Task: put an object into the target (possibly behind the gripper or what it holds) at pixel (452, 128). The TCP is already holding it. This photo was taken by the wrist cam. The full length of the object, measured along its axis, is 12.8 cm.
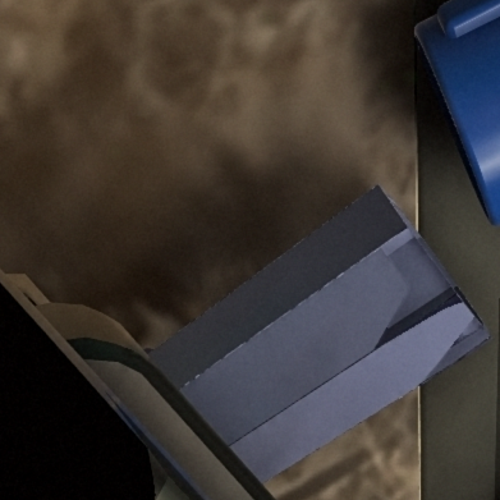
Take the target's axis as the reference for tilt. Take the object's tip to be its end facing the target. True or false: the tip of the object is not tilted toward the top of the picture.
False

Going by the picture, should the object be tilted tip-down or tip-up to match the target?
tip-down

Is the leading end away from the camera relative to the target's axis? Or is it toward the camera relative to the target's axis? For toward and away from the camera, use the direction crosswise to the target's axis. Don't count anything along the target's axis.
toward
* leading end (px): [436, 260]
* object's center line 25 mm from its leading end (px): [218, 408]
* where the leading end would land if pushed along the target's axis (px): [498, 234]
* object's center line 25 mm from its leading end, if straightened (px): [191, 360]
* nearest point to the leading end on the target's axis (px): [395, 155]
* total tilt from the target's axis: 13°
